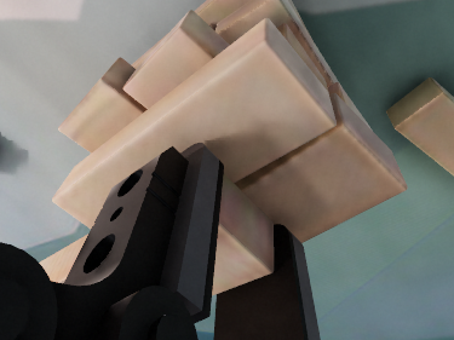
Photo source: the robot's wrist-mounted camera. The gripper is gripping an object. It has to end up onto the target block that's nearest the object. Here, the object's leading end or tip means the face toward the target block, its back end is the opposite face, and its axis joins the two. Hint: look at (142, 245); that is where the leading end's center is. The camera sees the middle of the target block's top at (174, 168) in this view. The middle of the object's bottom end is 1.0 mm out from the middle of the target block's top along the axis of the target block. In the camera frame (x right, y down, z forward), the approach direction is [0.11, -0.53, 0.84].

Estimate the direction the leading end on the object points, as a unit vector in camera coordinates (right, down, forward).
[0.10, -0.52, 0.85]
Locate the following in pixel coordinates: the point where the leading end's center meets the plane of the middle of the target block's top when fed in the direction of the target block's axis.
(143, 242)
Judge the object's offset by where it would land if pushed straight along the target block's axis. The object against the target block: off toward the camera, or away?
away
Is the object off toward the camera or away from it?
away
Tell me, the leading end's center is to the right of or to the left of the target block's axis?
Left
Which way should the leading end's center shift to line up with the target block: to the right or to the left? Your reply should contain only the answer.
Right
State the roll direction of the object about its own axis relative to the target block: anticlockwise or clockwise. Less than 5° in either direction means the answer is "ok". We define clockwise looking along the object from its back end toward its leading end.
ok
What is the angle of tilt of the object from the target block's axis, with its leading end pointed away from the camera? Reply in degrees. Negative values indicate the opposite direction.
0
